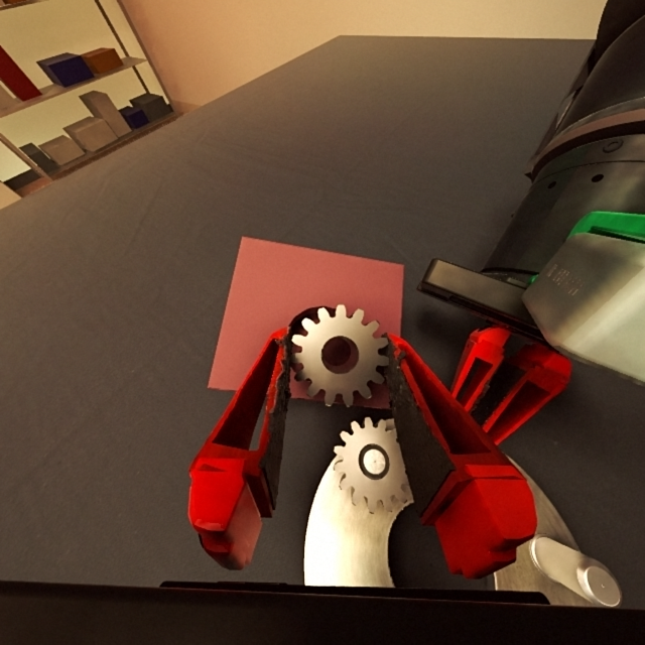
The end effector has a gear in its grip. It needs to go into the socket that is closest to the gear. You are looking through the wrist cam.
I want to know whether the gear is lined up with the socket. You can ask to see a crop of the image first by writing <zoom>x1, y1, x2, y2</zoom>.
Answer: <zoom>250, 290, 410, 450</zoom>
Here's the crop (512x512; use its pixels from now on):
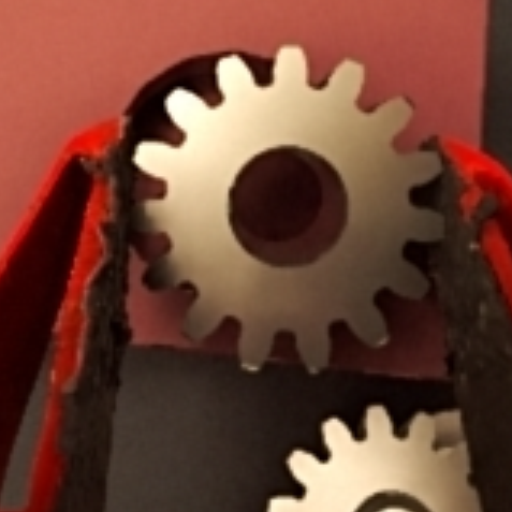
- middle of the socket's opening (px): (232, 171)
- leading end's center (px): (276, 195)
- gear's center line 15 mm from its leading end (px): (282, 201)
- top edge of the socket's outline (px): (232, 50)
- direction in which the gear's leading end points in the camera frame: [0.01, 0.08, 1.00]
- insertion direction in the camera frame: [-0.11, 0.20, 0.97]
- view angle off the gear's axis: 4.5°
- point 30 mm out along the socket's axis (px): (257, 148)
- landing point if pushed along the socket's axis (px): (268, 198)
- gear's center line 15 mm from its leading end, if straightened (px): (294, 188)
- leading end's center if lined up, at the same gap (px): (238, 166)
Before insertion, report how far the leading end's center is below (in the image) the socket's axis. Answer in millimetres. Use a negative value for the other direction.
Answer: 5
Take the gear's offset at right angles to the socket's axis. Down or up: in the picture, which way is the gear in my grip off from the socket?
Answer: down
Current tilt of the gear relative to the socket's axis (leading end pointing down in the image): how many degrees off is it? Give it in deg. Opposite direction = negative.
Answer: -7.1
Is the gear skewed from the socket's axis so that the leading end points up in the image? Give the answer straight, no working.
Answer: yes
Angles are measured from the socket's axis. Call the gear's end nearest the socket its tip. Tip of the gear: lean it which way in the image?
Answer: Left
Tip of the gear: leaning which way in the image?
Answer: Right
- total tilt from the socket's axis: 9.8°
